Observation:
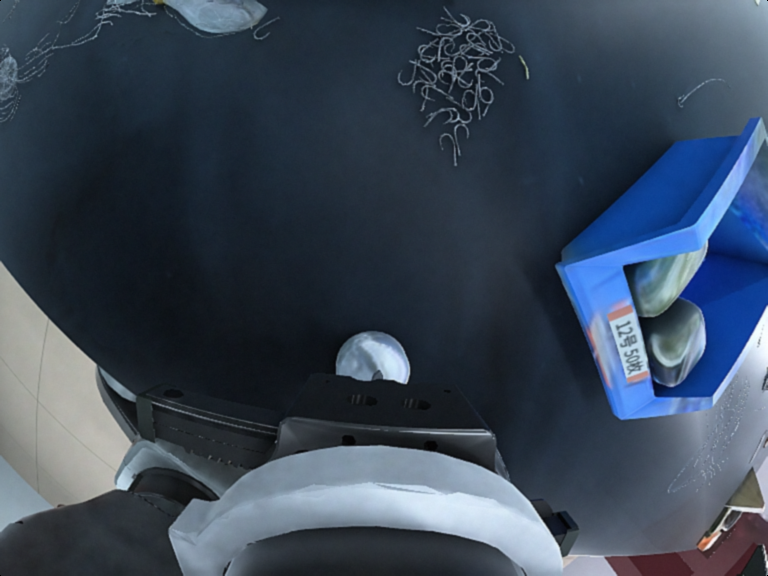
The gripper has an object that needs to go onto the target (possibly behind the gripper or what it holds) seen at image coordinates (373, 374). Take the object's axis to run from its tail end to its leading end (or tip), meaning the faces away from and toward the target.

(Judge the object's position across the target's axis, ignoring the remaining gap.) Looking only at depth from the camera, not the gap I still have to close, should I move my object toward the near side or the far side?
Toward the near side.
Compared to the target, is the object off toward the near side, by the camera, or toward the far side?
Toward the far side, 3 mm.
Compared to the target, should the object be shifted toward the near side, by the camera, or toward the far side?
Toward the near side, 3 mm.
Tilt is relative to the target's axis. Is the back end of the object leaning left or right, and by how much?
Left, 7.0°
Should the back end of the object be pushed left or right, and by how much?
Right, 7.0°
